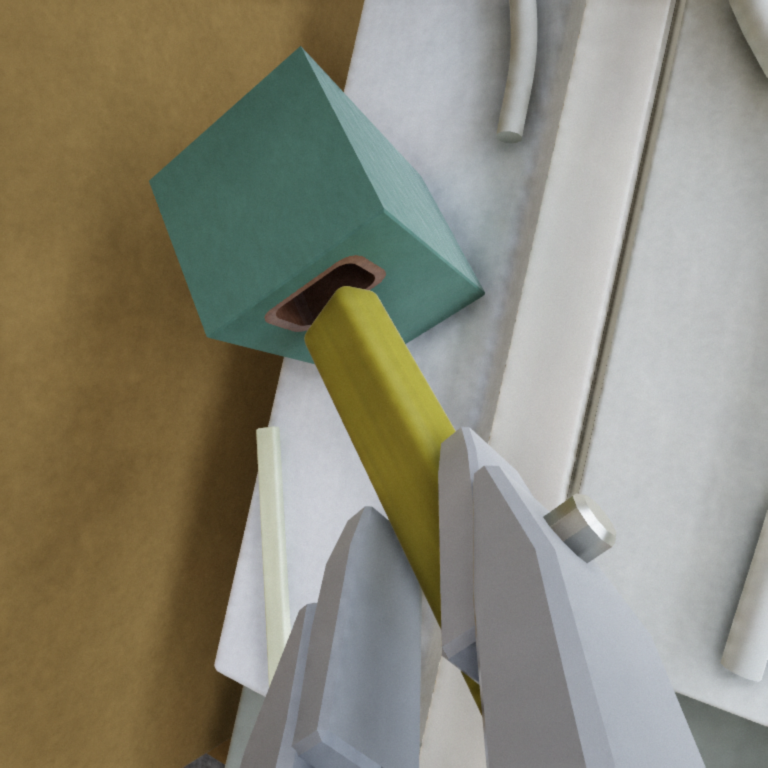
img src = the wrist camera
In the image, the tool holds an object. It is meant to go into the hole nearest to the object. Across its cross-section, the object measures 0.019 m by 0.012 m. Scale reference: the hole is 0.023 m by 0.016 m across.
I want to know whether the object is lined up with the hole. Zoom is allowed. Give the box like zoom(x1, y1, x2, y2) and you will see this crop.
zoom(50, 60, 490, 500)
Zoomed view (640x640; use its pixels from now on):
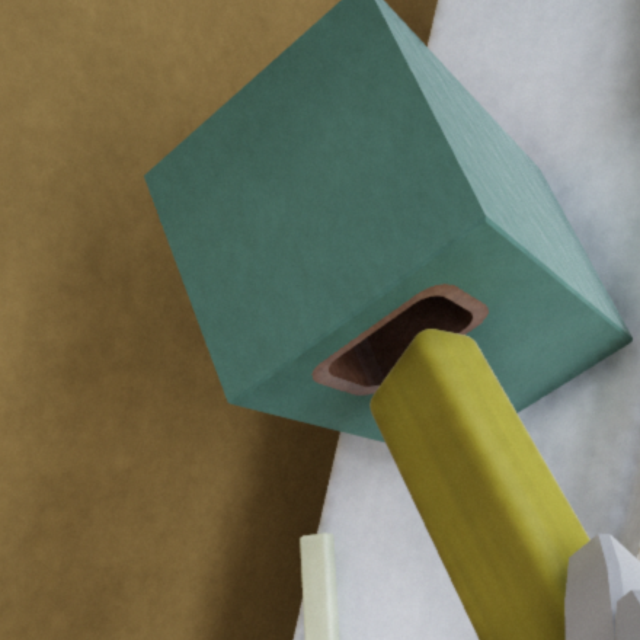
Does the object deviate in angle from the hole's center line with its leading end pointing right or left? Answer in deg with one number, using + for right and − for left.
-3
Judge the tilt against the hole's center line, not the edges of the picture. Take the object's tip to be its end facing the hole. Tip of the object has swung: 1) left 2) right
1
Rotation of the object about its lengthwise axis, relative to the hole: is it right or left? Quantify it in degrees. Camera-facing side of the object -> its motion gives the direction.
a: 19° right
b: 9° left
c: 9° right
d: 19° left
d
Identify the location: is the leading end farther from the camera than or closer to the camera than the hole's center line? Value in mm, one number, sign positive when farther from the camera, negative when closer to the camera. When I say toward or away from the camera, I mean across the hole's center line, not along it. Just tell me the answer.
0
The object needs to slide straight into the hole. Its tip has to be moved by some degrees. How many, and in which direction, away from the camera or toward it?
11 degrees, toward the camera.
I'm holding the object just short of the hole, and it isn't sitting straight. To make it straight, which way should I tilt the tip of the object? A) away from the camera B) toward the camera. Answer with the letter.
B
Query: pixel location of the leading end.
(417, 366)
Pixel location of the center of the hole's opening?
(401, 344)
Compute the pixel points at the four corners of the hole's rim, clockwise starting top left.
(319, 371), (433, 290), (480, 318), (374, 390)
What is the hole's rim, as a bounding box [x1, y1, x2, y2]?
[319, 290, 480, 390]
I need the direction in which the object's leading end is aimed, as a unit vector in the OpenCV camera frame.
[-0.41, -0.78, 0.48]
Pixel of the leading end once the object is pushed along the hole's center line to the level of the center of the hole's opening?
(405, 341)
